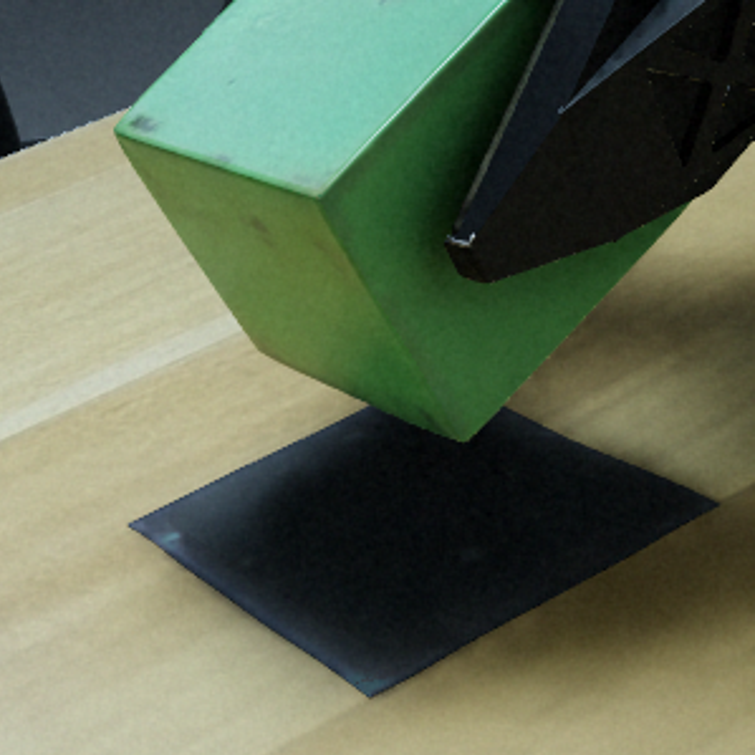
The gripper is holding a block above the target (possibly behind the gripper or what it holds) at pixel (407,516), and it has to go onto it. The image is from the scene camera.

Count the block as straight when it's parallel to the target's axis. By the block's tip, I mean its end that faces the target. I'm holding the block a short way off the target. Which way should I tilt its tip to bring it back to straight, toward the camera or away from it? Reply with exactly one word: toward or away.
toward
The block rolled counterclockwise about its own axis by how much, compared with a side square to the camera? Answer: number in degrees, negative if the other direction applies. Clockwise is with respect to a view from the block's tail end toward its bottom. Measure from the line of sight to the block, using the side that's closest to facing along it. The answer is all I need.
+27
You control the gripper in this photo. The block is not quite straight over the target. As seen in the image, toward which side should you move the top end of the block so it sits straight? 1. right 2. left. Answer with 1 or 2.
1
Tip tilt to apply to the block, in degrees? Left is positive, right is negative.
+21°
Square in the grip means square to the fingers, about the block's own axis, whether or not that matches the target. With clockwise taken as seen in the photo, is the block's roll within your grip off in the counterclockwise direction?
No
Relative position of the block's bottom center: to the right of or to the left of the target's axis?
right
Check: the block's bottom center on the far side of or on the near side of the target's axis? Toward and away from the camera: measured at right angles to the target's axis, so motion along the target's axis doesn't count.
far side
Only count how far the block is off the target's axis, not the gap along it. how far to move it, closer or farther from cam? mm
closer, 12 mm
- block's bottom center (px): (464, 282)
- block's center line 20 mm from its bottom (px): (397, 164)
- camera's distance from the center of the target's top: 23.6 cm
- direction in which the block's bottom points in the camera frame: [0.56, 0.58, 0.60]
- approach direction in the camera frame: [0.18, 0.81, 0.56]
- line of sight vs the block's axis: 52°
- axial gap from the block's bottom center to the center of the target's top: 25 mm
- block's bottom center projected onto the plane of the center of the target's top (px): (467, 461)
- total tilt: 26°
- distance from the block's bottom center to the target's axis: 14 mm
